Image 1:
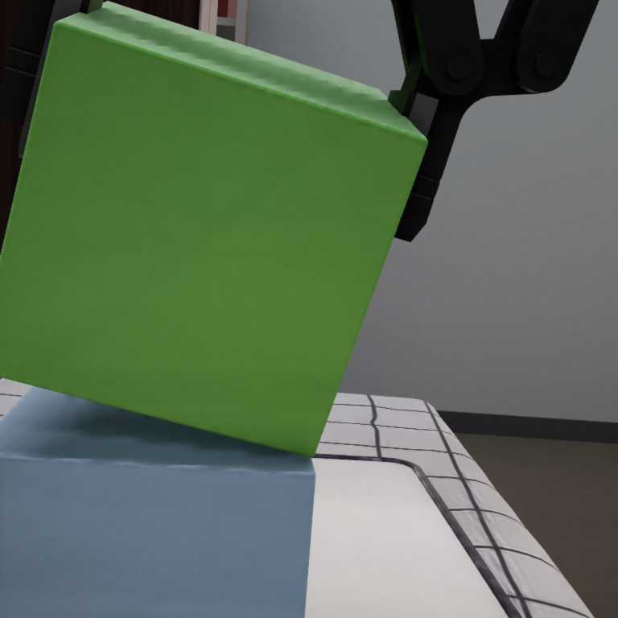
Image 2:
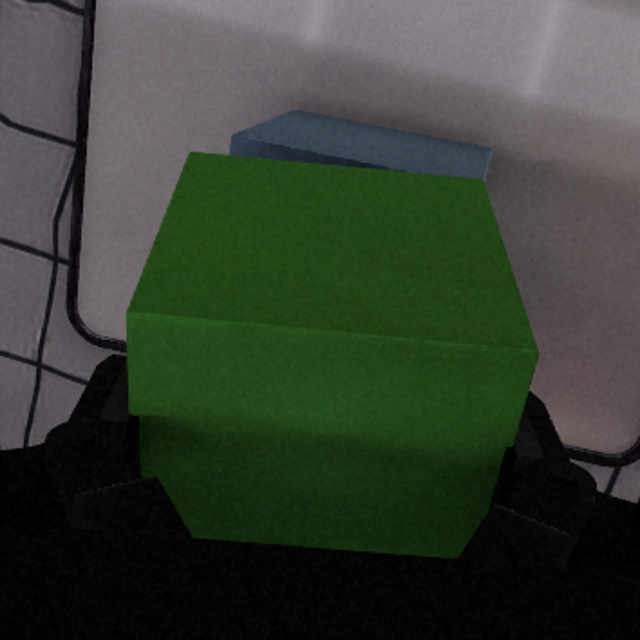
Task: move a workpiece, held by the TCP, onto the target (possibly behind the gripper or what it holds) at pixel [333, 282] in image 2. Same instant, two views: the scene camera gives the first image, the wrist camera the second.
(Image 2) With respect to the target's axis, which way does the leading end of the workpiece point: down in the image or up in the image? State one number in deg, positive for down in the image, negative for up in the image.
-14
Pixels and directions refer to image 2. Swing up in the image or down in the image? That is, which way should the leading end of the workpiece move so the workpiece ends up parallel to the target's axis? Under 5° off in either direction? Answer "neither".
down
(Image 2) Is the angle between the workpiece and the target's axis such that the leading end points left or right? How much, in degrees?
left, 10°
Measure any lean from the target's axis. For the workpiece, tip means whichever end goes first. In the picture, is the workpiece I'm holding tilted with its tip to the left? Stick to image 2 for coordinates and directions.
Yes
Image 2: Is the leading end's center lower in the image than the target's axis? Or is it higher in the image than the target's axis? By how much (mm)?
higher, 4 mm
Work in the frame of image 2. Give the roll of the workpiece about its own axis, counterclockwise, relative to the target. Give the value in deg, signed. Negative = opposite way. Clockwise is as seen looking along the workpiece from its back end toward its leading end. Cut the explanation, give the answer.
3
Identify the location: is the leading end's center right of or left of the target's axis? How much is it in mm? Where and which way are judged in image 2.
right, 1 mm
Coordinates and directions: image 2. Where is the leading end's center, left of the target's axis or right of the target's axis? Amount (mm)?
right, 1 mm
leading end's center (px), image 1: (161, 352)
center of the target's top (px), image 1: (156, 417)
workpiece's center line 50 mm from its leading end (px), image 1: (220, 152)
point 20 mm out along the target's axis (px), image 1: (161, 333)
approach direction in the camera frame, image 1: [-0.08, 0.99, 0.12]
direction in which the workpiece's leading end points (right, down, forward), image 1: [-0.31, 0.90, 0.31]
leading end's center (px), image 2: (324, 286)
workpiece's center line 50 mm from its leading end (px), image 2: (319, 410)
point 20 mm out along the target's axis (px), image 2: (318, 304)
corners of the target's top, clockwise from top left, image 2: (229, 132), (487, 185), (431, 425), (199, 367)
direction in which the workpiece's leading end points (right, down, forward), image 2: [0.02, -0.52, 0.85]
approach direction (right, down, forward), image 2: [0.21, -0.29, 0.93]
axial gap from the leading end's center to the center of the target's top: 15 mm
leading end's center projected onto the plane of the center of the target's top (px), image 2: (335, 270)
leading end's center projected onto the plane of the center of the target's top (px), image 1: (157, 414)
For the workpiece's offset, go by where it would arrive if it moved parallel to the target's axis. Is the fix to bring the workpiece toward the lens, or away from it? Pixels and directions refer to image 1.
Toward the lens, 4 mm.
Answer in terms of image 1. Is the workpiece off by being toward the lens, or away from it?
Away from the lens, 4 mm.
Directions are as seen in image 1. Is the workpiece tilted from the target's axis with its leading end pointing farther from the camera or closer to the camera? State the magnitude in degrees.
farther, 14°
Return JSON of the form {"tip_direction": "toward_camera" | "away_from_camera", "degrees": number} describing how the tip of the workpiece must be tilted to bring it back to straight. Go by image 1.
{"tip_direction": "toward_camera", "degrees": 14}
